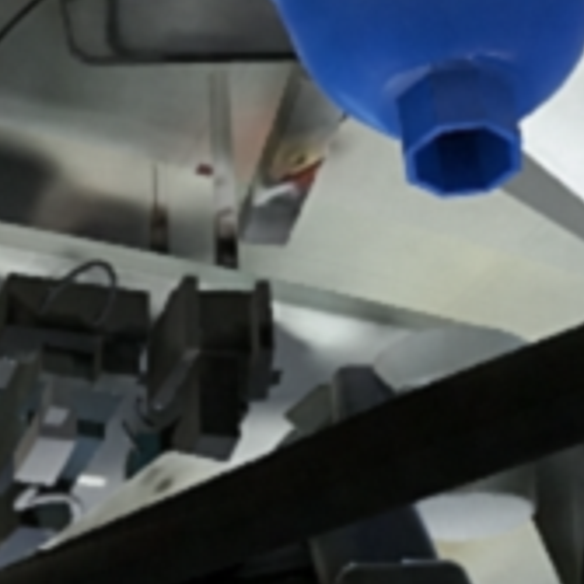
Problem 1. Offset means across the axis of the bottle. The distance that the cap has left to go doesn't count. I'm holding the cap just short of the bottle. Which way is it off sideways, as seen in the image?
Left.
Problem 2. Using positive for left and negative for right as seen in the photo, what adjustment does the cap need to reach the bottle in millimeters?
-6.1 mm
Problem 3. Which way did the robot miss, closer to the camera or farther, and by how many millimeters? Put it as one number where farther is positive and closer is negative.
+2.9 mm
